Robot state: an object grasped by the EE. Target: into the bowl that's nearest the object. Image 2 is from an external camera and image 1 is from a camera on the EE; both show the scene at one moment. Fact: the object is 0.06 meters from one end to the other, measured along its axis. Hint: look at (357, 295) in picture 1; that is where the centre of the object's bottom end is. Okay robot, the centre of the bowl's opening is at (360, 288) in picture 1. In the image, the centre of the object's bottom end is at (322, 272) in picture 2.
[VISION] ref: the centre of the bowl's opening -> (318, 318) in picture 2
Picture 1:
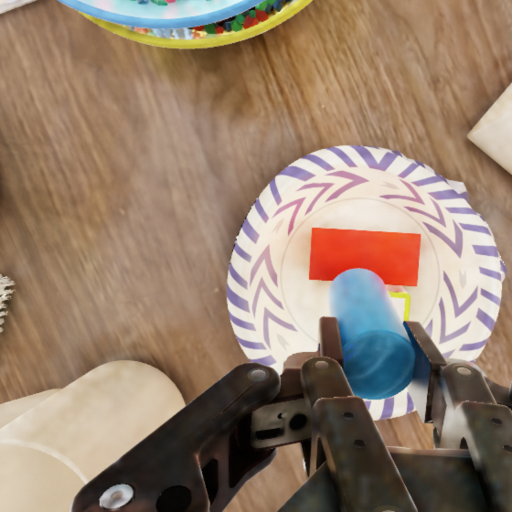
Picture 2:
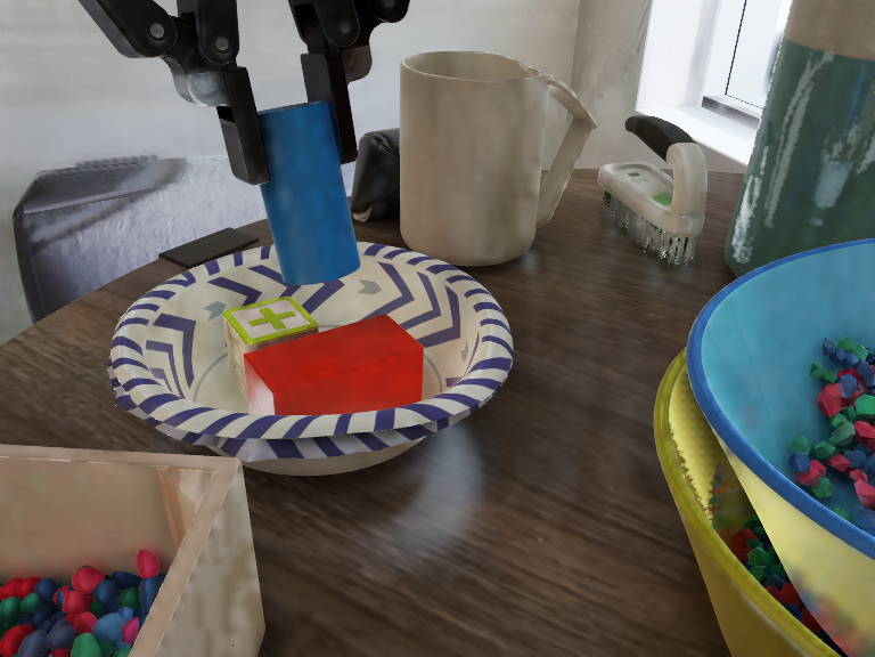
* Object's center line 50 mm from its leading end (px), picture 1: (372, 351)
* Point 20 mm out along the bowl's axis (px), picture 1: (362, 295)
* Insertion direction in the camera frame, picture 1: [0.05, -0.08, 1.00]
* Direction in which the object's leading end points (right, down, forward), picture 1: [-0.01, -0.31, 0.95]
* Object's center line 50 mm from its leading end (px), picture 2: (291, 136)
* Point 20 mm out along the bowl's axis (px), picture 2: (316, 271)
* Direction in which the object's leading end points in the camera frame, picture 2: [0.16, 0.92, 0.35]
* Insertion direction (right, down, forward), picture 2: [-0.03, 0.86, 0.51]
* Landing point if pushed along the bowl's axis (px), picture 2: (324, 316)
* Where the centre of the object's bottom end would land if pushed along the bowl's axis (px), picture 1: (355, 289)
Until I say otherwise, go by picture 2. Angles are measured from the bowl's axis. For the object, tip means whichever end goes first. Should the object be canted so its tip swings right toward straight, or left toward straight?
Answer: Left
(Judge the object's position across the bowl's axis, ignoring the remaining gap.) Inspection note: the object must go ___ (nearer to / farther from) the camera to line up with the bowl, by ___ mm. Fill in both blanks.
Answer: Nearer to, 1.6 mm
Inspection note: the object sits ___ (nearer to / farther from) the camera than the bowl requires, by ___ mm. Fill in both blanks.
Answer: Farther from, 1.6 mm
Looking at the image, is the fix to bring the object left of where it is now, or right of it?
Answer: The fix is to bring it left.
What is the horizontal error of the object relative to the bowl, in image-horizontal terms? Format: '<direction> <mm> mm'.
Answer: right 2.3 mm
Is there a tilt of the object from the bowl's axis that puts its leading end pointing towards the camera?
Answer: Yes
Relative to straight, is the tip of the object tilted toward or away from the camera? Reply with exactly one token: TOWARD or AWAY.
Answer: TOWARD
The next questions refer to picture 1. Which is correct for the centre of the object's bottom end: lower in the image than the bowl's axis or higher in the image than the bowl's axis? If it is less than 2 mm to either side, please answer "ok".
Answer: ok
